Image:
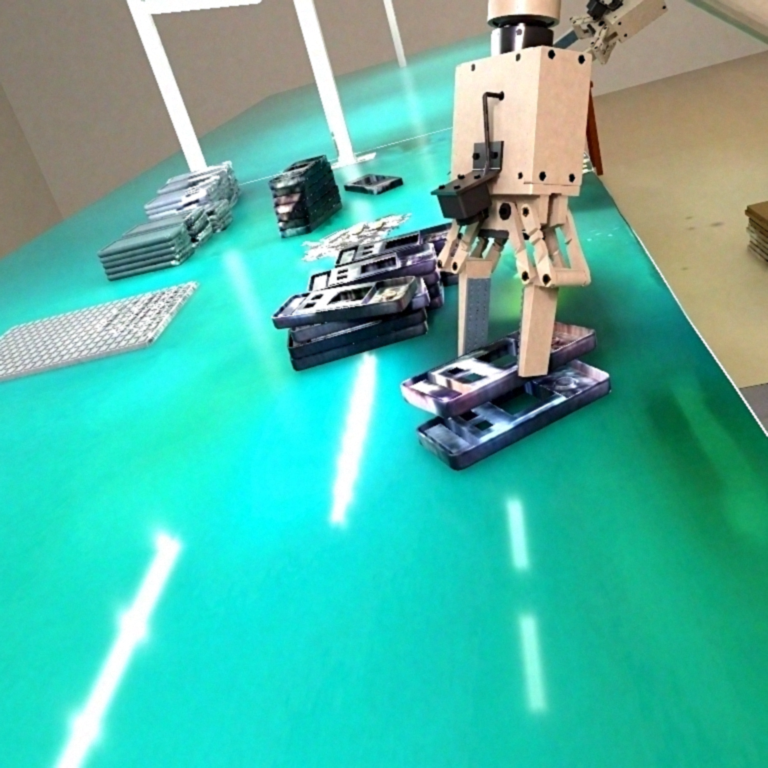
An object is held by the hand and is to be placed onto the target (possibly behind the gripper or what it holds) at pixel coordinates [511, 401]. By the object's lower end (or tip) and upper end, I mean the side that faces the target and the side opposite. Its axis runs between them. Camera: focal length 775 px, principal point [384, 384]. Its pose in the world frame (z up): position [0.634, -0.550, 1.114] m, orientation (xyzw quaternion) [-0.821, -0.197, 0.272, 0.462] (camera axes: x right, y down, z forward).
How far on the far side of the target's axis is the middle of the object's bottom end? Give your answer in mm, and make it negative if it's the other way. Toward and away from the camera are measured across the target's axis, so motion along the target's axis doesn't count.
-1.4
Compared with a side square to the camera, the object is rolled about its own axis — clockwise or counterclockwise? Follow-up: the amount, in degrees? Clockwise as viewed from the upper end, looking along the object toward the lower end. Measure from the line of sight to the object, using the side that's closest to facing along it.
counterclockwise, 36°
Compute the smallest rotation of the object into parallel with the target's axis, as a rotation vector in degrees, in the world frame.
[5, 1, 0]
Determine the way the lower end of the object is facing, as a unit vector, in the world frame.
[0.01, -0.09, -1.00]
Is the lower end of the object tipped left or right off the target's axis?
left
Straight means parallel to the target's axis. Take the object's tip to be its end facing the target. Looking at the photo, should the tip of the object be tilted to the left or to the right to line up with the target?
To the right.
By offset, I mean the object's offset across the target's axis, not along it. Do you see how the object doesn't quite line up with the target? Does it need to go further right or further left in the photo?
It needs to go further right.
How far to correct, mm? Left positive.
-2.4 mm
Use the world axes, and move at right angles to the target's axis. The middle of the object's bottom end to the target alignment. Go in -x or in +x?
+x
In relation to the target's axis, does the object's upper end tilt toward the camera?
no
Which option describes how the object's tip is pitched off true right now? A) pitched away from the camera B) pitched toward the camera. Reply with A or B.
B
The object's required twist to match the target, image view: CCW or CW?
CW
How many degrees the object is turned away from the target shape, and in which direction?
7° counterclockwise
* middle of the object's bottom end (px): [501, 373]
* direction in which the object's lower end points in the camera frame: [0.22, 0.91, 0.36]
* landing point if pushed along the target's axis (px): [508, 403]
